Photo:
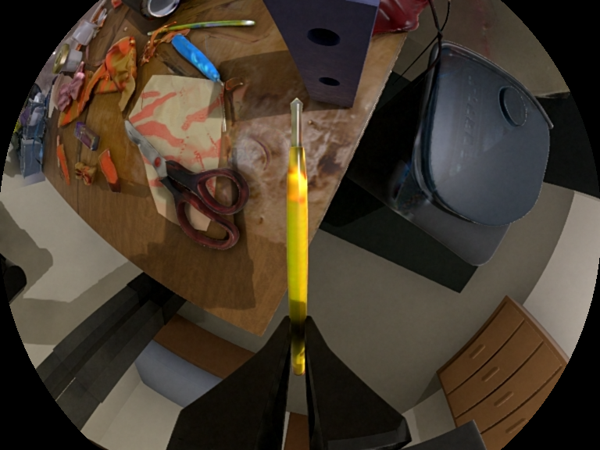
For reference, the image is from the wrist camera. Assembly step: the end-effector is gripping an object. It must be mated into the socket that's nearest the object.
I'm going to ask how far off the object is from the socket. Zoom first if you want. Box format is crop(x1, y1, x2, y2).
crop(220, 10, 420, 210)
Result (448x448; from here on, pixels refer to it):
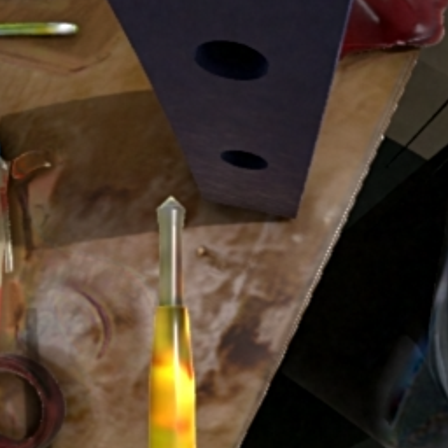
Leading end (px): (171, 196)
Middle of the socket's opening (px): (231, 61)
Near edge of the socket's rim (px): (237, 42)
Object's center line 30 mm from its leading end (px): (171, 377)
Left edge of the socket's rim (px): (192, 53)
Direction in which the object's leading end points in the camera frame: [0.00, -0.94, -0.34]
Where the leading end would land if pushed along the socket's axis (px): (204, 66)
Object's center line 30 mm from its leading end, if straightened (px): (132, 374)
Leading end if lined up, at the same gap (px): (198, 195)

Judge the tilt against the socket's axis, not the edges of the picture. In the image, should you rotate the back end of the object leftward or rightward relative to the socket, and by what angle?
Leftward, 12°

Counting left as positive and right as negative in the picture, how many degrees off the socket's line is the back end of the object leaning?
-12°

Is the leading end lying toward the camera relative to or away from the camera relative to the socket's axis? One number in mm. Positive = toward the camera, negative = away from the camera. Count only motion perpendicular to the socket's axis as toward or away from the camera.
-3.7

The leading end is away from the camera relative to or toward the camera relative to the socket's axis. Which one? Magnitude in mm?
Away, 3.7 mm
